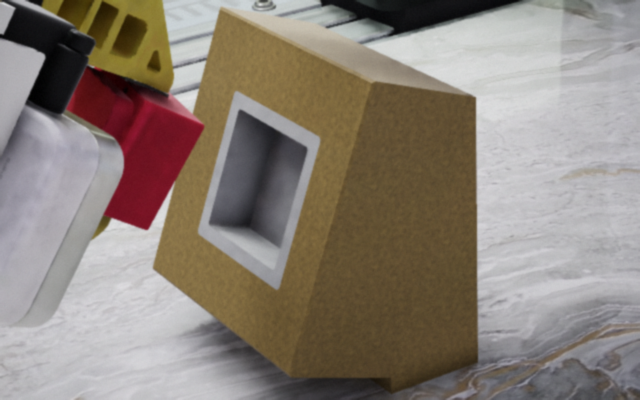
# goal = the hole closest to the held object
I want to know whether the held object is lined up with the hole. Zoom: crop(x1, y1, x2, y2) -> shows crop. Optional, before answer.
crop(0, 0, 380, 380)
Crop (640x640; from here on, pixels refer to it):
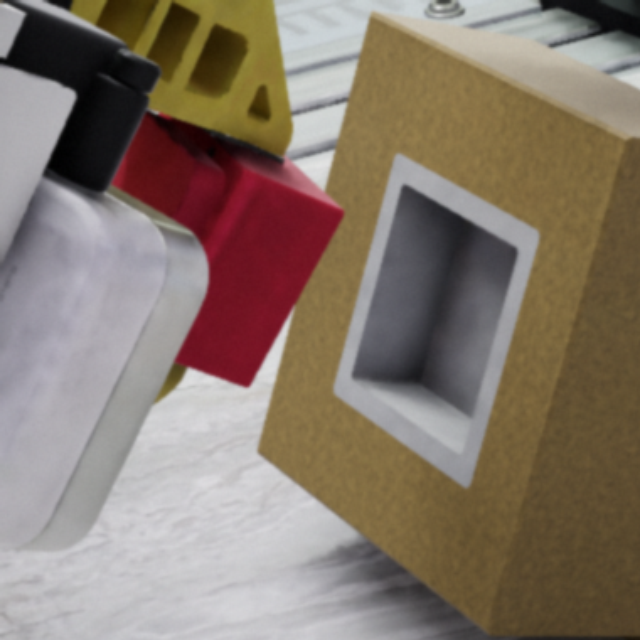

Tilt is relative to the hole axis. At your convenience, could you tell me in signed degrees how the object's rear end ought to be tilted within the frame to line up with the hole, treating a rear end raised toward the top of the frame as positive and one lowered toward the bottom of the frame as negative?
-13°

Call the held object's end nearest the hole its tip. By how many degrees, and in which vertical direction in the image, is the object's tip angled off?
13° down

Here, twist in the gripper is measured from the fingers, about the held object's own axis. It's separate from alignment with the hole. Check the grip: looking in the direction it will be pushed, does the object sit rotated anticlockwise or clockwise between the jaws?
It sits rotated clockwise between the jaws.

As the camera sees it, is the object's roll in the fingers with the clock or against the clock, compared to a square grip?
with the clock

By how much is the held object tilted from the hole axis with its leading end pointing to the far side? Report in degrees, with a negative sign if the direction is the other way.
1

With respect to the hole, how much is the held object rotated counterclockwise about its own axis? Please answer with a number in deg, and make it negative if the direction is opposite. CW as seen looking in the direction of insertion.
-6

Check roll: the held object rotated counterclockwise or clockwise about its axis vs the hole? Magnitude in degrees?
clockwise, 6°

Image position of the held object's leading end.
(257, 260)

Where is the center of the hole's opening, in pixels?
(431, 316)

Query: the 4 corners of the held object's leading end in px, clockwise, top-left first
(265, 136), (346, 212), (248, 390), (173, 305)

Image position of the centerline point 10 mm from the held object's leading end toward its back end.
(205, 240)

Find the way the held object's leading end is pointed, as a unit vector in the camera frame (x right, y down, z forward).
[0.73, 0.30, 0.61]

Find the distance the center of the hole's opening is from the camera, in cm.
43.1 cm

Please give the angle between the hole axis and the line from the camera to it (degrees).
54°

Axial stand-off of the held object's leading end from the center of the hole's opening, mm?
35 mm

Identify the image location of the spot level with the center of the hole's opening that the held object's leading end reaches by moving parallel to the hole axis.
(435, 279)
